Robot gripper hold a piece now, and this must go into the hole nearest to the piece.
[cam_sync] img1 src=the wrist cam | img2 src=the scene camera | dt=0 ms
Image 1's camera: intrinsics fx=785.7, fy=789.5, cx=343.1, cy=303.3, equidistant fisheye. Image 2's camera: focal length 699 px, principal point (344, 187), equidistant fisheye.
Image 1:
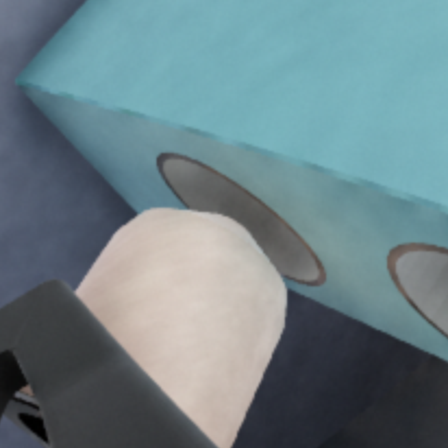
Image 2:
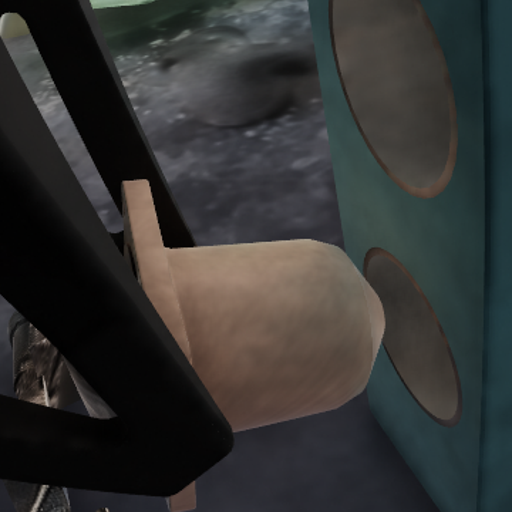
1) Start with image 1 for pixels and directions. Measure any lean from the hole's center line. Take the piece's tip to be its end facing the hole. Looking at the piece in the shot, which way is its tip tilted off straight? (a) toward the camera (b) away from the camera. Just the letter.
b

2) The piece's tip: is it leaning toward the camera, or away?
away

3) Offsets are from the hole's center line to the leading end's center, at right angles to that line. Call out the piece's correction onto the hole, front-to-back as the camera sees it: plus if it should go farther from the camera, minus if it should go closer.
+7 mm

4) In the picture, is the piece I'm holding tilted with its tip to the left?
Yes

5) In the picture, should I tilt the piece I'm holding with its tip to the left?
No

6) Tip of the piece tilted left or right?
Left
